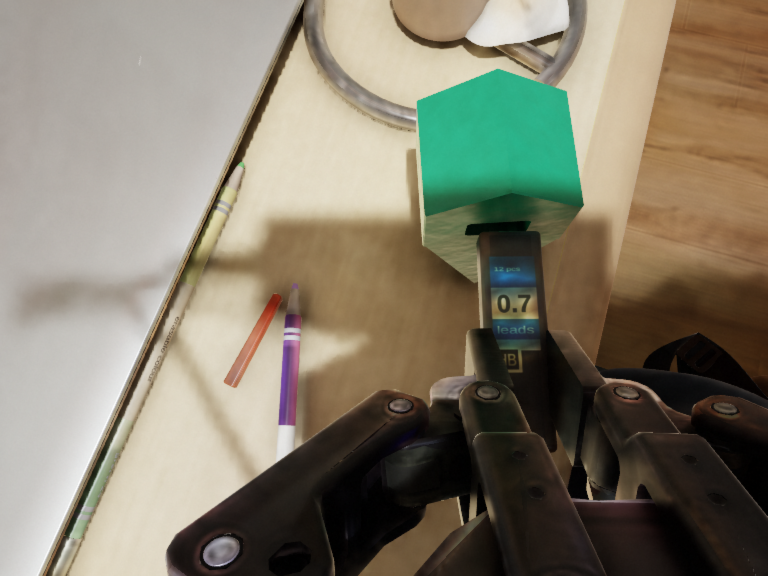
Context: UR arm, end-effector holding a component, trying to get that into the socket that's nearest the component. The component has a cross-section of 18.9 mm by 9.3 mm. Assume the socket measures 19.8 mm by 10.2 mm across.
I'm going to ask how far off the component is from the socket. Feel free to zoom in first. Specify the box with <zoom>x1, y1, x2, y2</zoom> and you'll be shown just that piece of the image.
<zoom>410, 150, 680, 420</zoom>
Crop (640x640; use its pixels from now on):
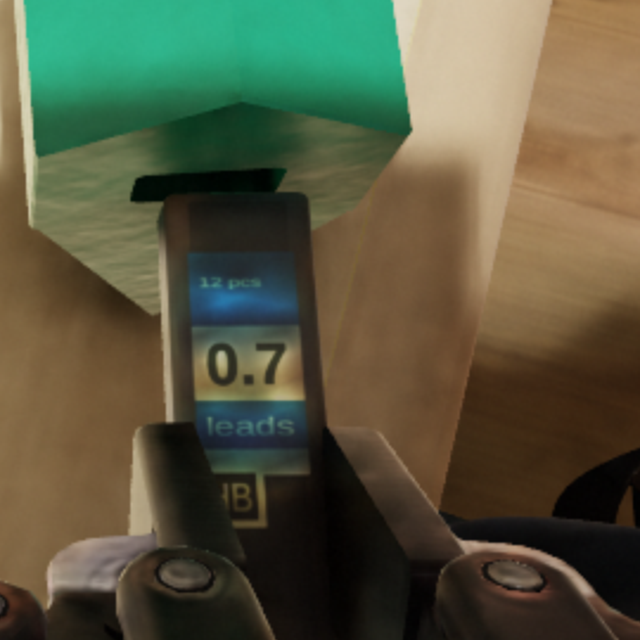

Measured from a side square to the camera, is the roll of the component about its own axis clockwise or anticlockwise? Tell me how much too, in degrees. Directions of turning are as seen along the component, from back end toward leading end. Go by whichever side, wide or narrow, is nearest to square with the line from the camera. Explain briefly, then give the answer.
Across its leading end, its midline runs from (159, 203) to (302, 201)
Square to the camera, that would run from (159, 208) to (304, 196)
So it's rolled about 11° clockwise
=> Clockwise, 11°

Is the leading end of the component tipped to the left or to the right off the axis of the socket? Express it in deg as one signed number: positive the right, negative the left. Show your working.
Leading end at (231, 202)
30 mm back along its center line: (245, 424)
If it were straight, that would be at (255, 424)
The difference has a component of 10.6 px to the left
At about 8.1 px/mm, that's 10.6 / 8.1 = 1.3 mm
Its back end leans asin(1.3 / 30) = 2° that way, so its leading end points to the right
=> 2

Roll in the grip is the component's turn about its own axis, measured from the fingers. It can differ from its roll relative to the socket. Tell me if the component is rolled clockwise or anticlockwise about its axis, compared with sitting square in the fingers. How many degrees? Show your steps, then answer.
Across its leading end, its midline runs from (159, 203) to (302, 201)
Square in the fingers, that would run from (159, 203) to (302, 201)
So it's rolled about 0°
=> 0°
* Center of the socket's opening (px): (206, 185)
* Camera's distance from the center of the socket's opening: 18.3 cm
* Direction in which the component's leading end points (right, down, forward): [0.00, -0.96, 0.27]
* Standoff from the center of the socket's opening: 2.5 mm
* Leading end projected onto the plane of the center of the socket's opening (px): (229, 184)
